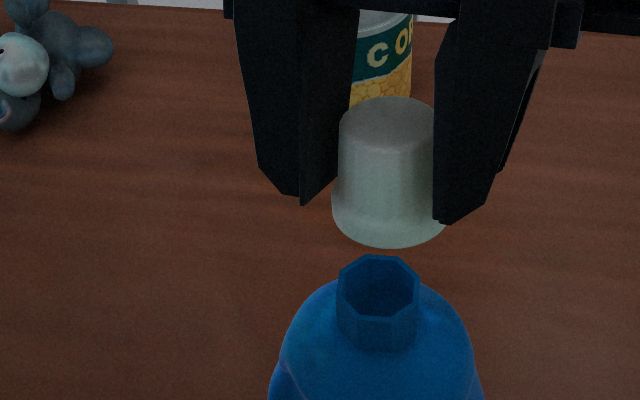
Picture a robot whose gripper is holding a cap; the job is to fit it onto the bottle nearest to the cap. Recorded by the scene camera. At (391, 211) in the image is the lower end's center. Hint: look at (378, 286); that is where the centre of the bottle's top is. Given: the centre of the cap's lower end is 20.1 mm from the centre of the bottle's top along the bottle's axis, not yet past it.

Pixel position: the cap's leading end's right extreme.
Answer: (451, 210)
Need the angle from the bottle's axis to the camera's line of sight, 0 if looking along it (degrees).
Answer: 36.7 degrees
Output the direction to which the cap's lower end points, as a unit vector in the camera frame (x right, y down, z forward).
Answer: [0.07, 0.78, 0.63]
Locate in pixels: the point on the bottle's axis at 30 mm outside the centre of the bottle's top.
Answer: (378, 199)
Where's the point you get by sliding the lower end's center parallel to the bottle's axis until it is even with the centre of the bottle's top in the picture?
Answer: (390, 268)
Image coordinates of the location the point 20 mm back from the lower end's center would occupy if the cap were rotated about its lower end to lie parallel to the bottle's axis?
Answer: (392, 144)
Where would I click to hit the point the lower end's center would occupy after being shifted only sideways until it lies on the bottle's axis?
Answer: (378, 230)
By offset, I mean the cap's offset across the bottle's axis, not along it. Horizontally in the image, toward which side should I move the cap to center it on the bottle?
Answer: The left.
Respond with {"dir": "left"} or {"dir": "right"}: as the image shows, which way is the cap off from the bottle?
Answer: {"dir": "right"}
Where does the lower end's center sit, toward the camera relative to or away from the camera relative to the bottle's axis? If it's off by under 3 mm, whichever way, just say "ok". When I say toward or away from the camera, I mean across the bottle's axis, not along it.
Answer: away
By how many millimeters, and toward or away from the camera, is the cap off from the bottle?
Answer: 5.6 mm away from the camera.
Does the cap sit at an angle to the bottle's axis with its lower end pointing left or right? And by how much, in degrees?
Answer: right, 1.4 degrees
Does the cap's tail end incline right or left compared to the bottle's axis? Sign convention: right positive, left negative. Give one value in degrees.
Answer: -1.4
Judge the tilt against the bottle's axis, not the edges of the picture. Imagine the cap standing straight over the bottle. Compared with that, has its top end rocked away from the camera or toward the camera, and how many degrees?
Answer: Away from the camera, 7.7 degrees.
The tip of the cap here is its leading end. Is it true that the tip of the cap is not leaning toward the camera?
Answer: No
